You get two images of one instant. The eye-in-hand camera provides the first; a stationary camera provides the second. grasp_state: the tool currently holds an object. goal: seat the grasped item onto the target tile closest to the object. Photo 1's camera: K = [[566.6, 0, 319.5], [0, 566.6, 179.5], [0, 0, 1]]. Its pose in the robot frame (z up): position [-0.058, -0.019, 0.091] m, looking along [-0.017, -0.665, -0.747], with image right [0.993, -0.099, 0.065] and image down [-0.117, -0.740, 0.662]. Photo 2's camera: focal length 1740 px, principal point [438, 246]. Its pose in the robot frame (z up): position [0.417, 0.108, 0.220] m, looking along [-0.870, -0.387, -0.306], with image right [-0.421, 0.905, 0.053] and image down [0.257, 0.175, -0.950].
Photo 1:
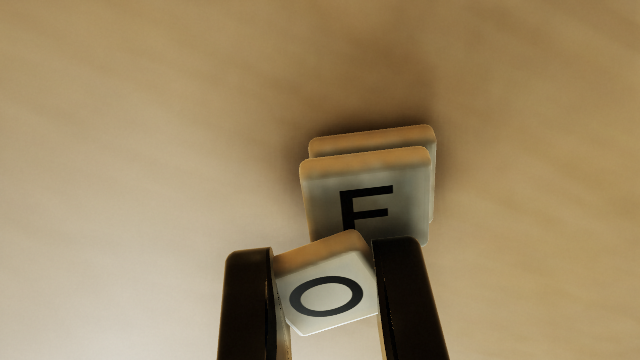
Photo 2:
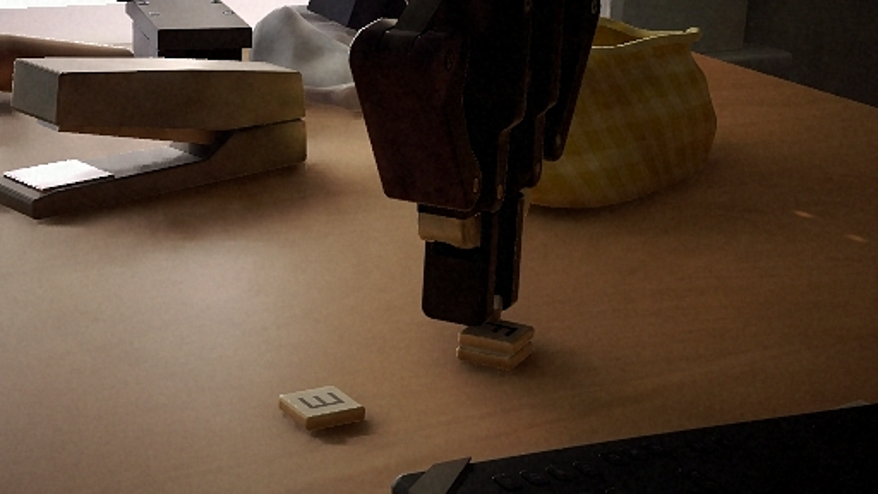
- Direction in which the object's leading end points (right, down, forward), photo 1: [-0.06, -0.70, 0.72]

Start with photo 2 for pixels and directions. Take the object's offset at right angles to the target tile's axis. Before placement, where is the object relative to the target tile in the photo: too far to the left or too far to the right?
It's too far to the left.

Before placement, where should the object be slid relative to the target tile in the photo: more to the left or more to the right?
It should be slid more to the right.

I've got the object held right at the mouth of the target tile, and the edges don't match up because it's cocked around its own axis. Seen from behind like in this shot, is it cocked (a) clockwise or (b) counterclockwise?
b

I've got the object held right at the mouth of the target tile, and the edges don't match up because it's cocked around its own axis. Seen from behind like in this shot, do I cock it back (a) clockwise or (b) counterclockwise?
a
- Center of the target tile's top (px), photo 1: [368, 215]
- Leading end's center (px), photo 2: [472, 311]
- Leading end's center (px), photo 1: [325, 276]

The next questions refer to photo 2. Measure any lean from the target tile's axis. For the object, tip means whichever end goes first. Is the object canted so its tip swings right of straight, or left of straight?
Right
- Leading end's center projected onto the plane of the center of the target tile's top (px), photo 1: [324, 271]
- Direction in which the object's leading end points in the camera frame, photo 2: [-0.02, 0.96, 0.28]

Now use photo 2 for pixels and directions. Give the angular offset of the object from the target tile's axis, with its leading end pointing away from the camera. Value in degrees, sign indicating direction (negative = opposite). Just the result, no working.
-1
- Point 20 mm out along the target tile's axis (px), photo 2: [501, 267]
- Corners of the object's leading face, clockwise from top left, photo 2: [445, 301], [503, 303], [500, 322], [440, 319]
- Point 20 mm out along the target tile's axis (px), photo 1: [390, 330]
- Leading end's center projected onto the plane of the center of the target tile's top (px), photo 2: [472, 314]

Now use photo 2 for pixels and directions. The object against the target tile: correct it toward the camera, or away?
toward the camera

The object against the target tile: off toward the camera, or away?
away
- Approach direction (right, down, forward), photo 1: [-0.07, -0.66, 0.75]
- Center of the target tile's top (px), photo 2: [496, 329]
